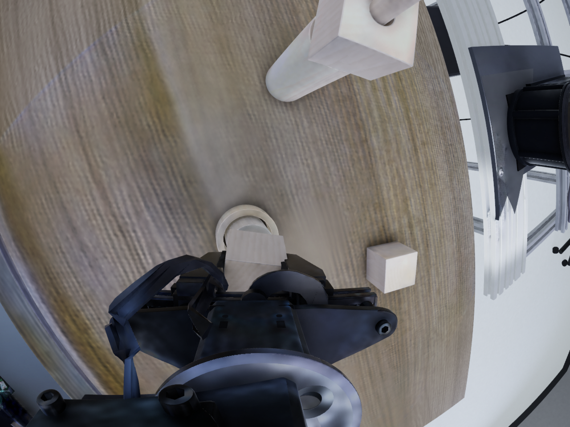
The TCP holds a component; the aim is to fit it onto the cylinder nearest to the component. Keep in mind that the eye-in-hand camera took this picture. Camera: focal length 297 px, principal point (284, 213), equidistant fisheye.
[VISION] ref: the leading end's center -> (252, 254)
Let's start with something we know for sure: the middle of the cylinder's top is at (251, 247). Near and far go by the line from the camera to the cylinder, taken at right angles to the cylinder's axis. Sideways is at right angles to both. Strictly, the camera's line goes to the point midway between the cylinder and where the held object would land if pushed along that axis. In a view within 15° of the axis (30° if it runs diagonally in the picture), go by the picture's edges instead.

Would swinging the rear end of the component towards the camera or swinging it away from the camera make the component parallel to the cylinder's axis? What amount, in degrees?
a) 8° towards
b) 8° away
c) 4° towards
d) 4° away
a
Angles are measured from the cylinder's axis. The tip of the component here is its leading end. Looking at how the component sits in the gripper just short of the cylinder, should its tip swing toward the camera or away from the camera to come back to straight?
Its tip should swing 8° away from the camera.
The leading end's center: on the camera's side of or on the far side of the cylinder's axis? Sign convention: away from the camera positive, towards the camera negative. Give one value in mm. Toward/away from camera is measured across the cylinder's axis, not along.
-0.8
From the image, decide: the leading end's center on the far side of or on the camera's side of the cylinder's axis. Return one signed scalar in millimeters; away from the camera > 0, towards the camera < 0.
-0.8
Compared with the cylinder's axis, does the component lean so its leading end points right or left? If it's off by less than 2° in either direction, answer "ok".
Right
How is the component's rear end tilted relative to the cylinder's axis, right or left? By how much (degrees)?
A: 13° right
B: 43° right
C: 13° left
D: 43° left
C
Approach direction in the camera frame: [-0.26, -0.21, 0.94]
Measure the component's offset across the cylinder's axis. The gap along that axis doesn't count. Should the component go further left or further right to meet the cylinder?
right
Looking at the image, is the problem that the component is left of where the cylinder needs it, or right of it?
It's left of it.
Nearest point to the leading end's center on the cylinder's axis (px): (255, 255)
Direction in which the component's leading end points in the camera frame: [-0.10, -0.42, 0.90]
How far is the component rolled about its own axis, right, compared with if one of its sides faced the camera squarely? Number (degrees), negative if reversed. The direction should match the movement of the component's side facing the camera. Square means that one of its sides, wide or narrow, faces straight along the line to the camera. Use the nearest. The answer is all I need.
8
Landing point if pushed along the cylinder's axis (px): (249, 247)
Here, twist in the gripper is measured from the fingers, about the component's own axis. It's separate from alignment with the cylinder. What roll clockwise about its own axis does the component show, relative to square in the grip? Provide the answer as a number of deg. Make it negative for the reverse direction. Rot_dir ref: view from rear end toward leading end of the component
9
